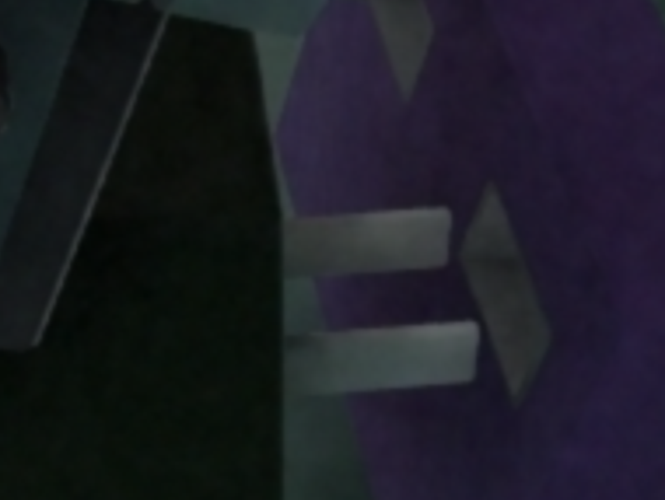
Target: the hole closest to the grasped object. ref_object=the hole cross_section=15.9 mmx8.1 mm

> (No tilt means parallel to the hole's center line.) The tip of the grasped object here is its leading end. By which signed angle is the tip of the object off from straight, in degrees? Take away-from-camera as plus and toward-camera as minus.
-13°
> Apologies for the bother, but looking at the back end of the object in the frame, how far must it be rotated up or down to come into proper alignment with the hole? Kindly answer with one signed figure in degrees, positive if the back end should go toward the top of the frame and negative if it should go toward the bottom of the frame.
+6°
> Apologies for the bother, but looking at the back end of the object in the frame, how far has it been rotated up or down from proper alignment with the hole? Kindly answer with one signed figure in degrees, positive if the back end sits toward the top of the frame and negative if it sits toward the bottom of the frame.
-6°
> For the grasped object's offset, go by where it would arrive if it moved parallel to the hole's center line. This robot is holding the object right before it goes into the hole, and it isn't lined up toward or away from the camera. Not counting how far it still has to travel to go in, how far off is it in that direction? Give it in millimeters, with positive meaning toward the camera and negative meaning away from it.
+1.7 mm
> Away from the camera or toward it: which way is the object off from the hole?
toward
